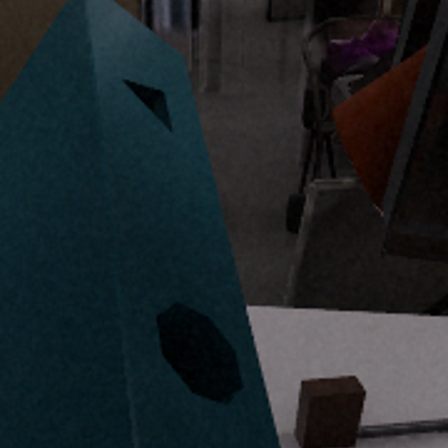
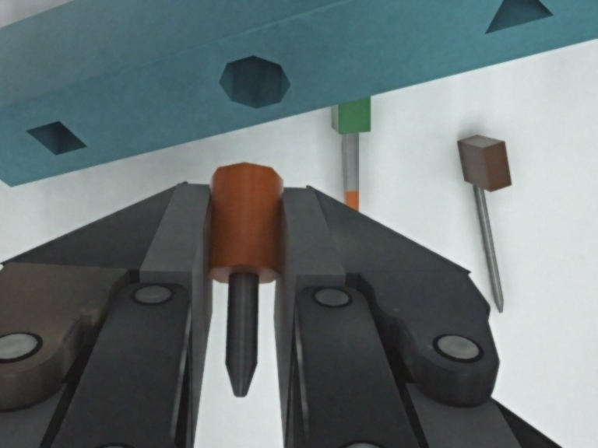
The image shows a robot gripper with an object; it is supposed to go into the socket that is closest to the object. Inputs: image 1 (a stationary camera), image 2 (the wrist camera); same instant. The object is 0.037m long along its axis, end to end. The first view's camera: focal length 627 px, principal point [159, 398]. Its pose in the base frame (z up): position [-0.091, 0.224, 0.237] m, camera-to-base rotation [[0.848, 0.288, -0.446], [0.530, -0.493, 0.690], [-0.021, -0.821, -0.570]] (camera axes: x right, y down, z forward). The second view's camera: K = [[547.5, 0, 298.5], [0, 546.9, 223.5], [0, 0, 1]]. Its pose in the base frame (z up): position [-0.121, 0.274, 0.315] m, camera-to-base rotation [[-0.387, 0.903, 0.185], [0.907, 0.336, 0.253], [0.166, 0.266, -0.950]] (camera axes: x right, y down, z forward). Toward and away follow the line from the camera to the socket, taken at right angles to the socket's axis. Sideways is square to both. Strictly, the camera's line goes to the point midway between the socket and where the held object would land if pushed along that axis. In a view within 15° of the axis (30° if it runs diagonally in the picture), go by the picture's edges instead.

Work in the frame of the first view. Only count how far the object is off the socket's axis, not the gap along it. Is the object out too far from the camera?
No

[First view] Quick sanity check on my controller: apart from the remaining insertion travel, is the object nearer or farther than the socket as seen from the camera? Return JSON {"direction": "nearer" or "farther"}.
{"direction": "nearer"}

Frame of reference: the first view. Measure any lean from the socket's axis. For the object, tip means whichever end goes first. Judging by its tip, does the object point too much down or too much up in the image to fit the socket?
up

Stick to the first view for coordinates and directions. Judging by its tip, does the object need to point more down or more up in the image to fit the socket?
down

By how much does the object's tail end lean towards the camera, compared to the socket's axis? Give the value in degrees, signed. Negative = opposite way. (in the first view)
-5

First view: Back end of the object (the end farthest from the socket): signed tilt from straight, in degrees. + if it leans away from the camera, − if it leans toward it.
5°
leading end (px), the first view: [363, 167]
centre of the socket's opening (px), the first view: [201, 352]
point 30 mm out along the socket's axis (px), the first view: [410, 196]
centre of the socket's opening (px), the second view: [254, 83]
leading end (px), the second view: [246, 178]
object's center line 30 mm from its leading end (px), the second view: [241, 350]
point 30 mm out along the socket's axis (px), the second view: [245, 201]
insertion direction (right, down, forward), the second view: [0.01, -0.86, 0.52]
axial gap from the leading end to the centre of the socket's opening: 28.6 mm
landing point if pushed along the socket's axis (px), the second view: [255, 64]
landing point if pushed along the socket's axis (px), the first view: [170, 325]
